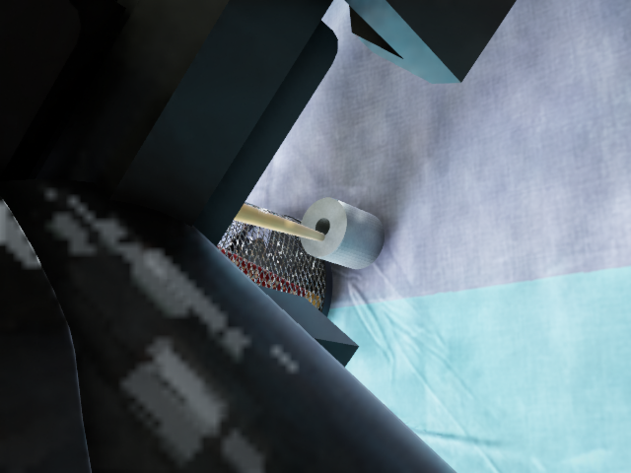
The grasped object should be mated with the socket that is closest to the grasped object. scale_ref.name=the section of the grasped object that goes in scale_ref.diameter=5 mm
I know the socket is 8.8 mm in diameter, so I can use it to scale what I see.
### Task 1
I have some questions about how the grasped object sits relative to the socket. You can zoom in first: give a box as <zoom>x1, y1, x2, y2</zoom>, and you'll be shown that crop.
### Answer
<zoom>280, 170, 380, 270</zoom>
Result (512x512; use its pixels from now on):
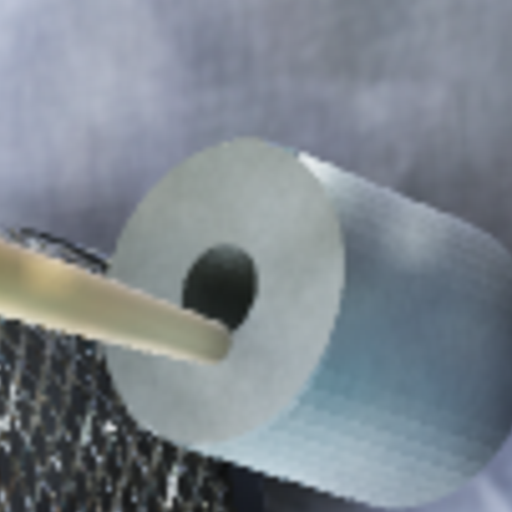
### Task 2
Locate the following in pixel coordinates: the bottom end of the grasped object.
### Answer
(216, 344)
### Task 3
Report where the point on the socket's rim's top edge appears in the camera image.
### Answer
(235, 245)
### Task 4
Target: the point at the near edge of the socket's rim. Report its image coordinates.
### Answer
(254, 303)
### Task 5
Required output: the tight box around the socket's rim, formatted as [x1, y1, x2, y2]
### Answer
[181, 243, 257, 339]
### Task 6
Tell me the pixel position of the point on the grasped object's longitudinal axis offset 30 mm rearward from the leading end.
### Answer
(59, 296)
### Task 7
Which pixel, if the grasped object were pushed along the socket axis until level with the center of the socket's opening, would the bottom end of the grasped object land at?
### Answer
(250, 356)
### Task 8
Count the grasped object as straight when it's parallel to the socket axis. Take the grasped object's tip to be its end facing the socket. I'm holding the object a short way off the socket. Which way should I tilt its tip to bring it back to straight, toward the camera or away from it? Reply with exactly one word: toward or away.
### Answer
toward
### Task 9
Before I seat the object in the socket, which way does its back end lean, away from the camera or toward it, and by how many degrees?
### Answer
Toward the camera, by 16 degrees.
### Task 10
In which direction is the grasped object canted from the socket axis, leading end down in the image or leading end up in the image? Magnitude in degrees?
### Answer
up, 1 deg
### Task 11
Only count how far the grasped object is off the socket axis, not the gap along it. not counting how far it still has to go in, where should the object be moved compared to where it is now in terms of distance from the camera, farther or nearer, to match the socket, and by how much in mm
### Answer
farther, 6.2 mm
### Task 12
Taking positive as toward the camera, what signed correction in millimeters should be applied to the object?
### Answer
-6.2 mm
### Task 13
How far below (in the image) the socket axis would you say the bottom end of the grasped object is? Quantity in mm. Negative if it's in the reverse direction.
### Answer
4.5
